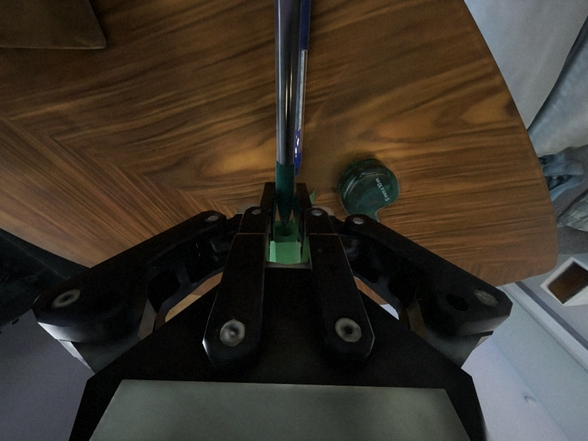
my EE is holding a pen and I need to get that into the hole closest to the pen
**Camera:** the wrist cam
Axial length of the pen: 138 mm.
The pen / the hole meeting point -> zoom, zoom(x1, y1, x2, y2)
zoom(240, 140, 340, 240)
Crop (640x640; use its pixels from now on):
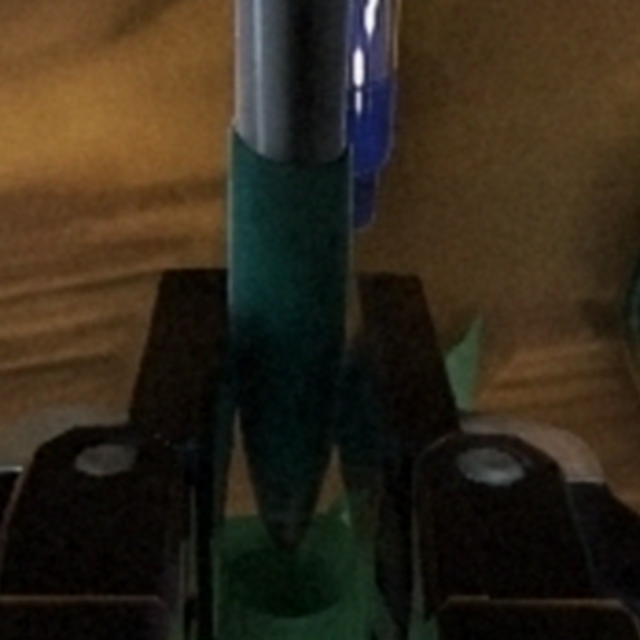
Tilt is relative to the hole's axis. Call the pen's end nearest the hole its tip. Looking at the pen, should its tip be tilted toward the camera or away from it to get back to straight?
toward
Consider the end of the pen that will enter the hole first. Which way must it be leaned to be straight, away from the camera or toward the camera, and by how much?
Toward the camera, 7.0°
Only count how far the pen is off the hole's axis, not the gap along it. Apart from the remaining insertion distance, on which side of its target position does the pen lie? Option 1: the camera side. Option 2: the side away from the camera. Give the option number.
2
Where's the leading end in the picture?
[284, 544]
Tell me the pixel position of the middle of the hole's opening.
[284, 580]
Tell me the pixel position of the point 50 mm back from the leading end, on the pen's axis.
[295, 153]
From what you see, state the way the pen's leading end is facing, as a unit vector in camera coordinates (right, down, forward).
[-0.05, 0.69, 0.72]
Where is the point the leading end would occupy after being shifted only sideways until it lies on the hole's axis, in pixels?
[284, 570]
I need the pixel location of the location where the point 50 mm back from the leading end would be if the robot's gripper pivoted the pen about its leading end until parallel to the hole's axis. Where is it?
[287, 121]
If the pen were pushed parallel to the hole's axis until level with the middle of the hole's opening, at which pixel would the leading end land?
[284, 553]
